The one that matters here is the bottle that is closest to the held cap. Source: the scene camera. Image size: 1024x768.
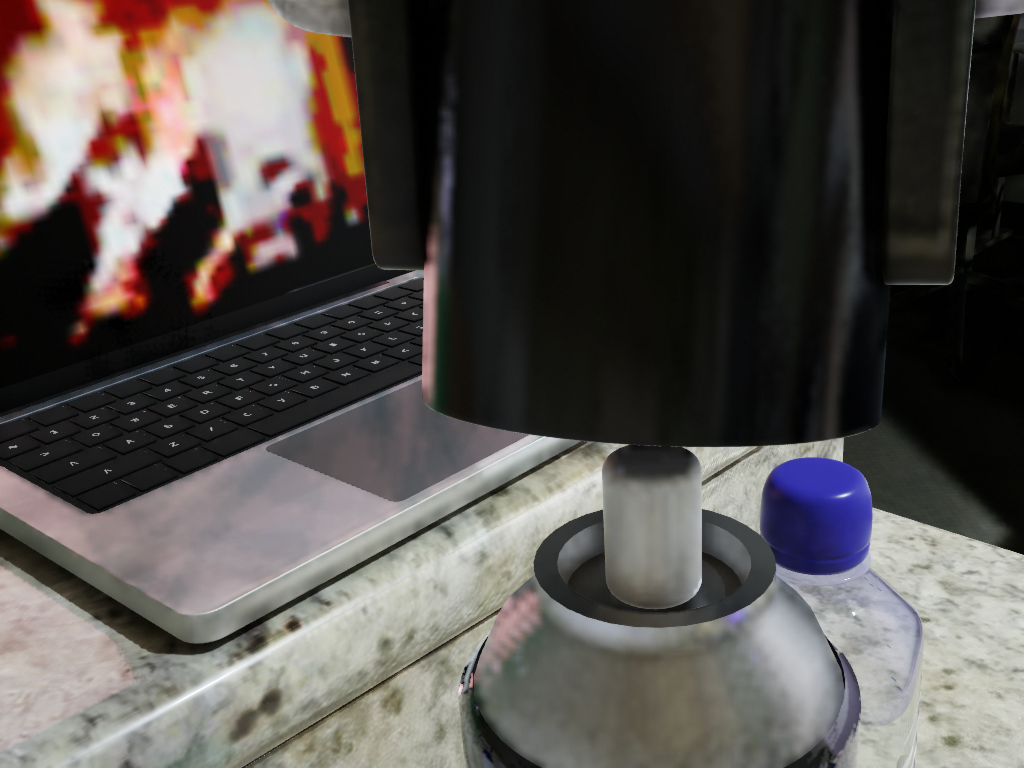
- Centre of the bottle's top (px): (652, 458)
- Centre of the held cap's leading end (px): (646, 402)
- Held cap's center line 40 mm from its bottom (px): (662, 43)
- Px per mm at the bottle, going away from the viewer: 3.6
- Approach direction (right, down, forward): [0.06, 0.93, 0.37]
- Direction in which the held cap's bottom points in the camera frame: [-0.03, 0.99, 0.15]
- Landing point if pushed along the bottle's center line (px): (648, 472)
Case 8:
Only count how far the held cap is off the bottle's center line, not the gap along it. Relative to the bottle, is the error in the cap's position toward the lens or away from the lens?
Toward the lens
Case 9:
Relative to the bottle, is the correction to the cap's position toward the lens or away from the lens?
Away from the lens
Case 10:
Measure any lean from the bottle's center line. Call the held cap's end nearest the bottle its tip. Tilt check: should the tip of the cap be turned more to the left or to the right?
right
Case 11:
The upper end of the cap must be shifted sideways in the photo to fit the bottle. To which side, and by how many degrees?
Left, 3°
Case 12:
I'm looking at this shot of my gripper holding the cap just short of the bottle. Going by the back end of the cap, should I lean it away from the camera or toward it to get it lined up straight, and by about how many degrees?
Toward the camera, 14°
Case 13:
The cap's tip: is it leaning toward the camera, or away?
toward
